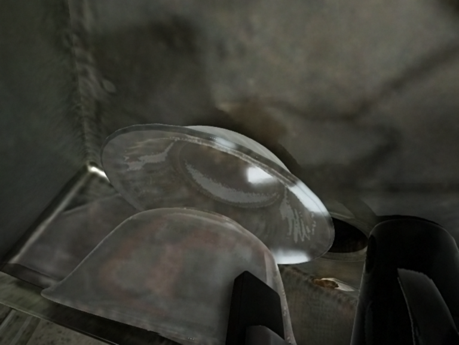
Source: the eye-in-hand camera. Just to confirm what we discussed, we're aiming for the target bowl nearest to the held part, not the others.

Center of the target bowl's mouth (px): [209, 215]
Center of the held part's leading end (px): [206, 225]
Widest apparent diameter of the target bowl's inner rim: 232 px
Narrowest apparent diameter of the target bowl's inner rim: 96 px
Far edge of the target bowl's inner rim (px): [197, 243]
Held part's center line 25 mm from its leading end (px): [196, 260]
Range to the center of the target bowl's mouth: 19.9 cm
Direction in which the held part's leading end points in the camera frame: [0.22, -0.82, 0.53]
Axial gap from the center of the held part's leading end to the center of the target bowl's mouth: 13 mm
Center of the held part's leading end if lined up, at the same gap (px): [202, 230]
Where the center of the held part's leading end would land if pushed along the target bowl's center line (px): [212, 210]
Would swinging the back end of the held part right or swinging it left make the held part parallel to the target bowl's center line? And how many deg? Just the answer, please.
7° left
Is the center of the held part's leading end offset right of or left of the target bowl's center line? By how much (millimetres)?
1 mm right
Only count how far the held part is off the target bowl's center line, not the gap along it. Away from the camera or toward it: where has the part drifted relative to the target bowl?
Toward it
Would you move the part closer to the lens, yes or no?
No
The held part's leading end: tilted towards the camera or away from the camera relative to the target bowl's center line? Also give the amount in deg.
1° towards
